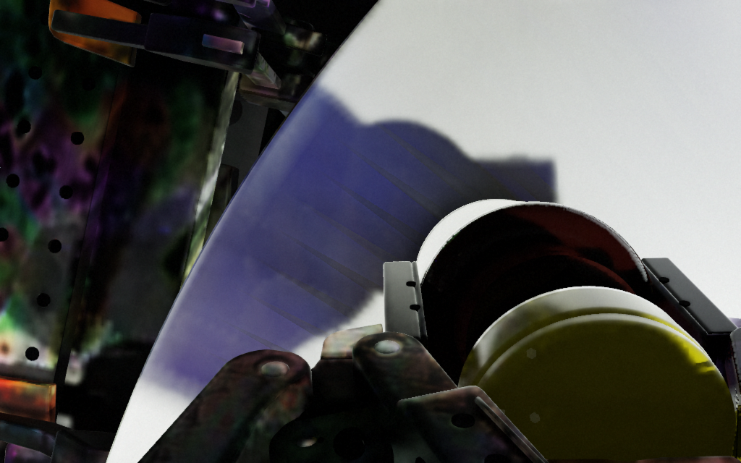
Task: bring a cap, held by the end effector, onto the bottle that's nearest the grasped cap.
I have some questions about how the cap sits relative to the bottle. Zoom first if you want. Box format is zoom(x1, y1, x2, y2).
zoom(391, 113, 741, 463)
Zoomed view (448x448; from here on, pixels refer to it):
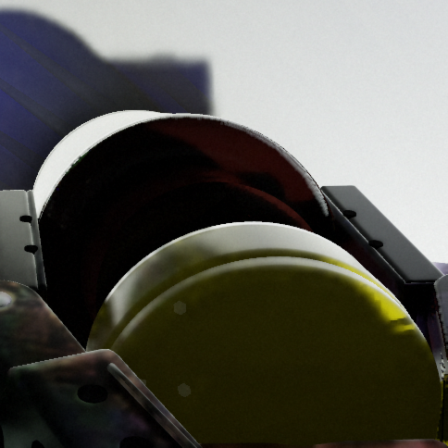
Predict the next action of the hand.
Swing the cap's back end 3.0° left and 15.8° toward the top of the picture, pivoting on its leading end. Shift the cap 6.6 mm toward the top of the picture. Then push it straight on.
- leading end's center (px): [238, 364]
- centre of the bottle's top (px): [214, 299]
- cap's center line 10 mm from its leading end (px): [260, 408]
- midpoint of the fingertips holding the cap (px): [166, 236]
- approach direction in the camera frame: [0.06, -0.05, 1.00]
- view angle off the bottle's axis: 15.5°
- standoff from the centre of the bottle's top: 8.5 mm
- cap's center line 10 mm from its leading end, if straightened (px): [256, 387]
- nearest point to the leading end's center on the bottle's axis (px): [227, 313]
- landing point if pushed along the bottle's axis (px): [225, 347]
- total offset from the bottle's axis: 6.8 mm
